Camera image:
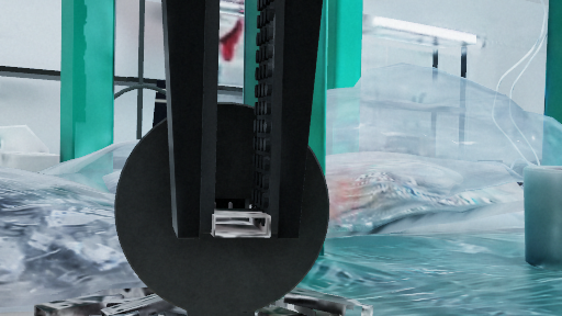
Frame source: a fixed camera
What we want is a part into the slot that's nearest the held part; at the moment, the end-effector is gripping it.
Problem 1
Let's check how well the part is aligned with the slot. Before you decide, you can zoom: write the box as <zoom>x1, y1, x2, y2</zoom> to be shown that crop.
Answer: <zoom>170, 170, 280, 280</zoom>
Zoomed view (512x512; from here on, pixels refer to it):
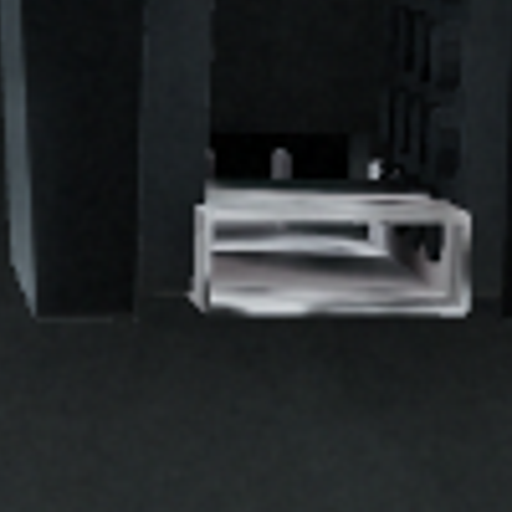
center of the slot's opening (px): (248, 184)
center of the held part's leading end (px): (240, 188)
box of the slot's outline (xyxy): [126, 130, 370, 237]
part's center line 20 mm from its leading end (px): (290, 229)
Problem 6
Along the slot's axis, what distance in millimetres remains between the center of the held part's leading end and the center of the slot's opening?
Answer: Unclear from nearly end-on: probably 0 to 16 mm. A look from the side would settle it.
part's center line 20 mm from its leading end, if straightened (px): (248, 223)
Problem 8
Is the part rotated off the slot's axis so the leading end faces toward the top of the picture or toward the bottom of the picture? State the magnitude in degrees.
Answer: 1° up
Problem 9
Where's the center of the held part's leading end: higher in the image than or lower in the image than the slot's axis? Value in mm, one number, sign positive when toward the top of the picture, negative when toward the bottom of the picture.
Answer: 0
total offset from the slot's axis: 1 mm
